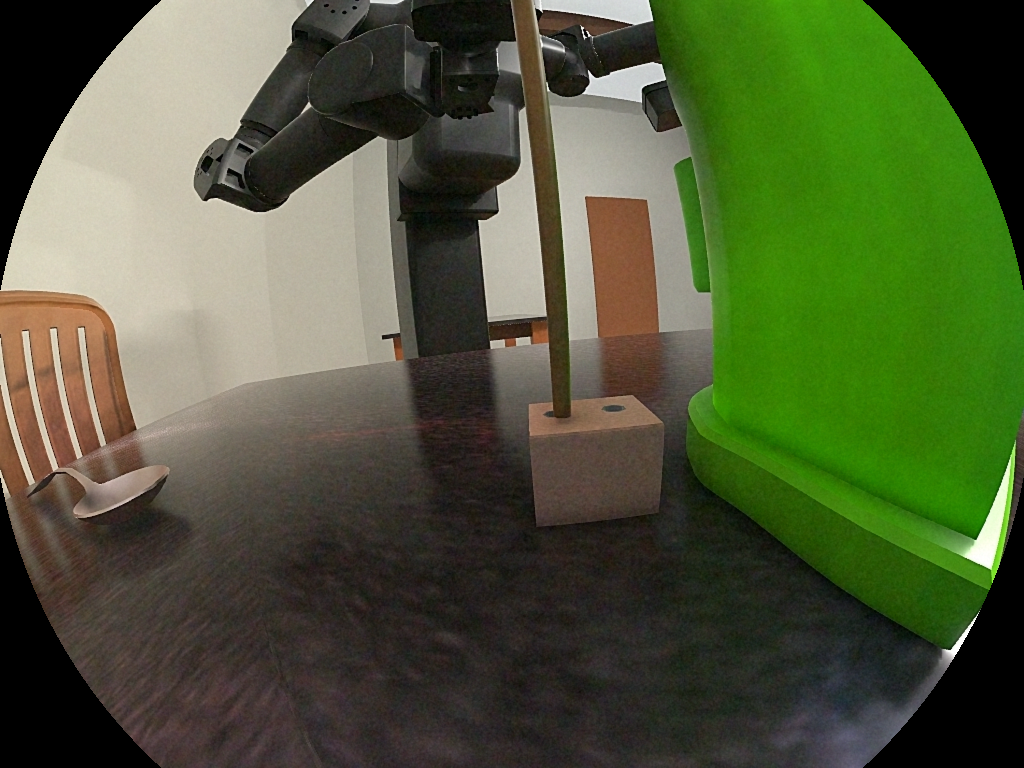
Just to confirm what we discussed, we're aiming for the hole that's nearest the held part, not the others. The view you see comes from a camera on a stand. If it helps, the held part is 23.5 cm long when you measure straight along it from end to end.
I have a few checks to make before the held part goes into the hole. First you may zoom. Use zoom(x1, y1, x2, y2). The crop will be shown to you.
zoom(480, 320, 630, 470)
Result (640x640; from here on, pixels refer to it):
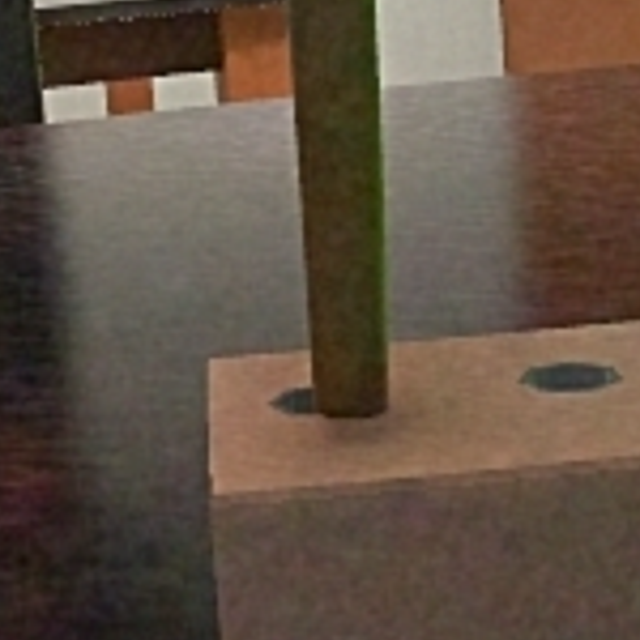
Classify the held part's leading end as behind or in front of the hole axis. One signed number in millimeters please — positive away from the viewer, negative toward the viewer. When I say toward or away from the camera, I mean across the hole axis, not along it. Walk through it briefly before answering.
Bottom at x=353, y=407, hole at x=322, y=399
Gap along the axis ≈ 0.9 mm
Pushed straight in, it lands at x=353, y=422
Its miss has a component of 24.5 px toward the viewer
Scale that way ≈ 5.14 px/mm
Offset = 24.5 / 5.14 = 4.8 mm
Answer: -4.8
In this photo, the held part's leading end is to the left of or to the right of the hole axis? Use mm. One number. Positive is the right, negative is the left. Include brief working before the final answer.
Bottom at x=353, y=407, hole at x=322, y=399
Gap along the axis ≈ 0.9 mm
Pushed straight in, it lands at x=353, y=422
Its miss has a component of 29.7 px to the right
Scale that way ≈ 16.74 px/mm
Offset = 29.7 / 16.74 = 1.8 mm
Answer: 1.8
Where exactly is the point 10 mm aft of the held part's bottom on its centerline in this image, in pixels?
x=345, y=238
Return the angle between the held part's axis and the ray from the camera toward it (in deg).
72
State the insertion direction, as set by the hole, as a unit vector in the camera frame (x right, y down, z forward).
[0.09, 0.97, 0.21]
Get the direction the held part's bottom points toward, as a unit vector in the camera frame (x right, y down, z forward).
[0.08, 0.97, 0.21]
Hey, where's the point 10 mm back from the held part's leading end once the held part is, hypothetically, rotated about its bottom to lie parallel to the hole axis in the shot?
x=342, y=238
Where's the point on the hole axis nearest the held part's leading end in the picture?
x=321, y=386
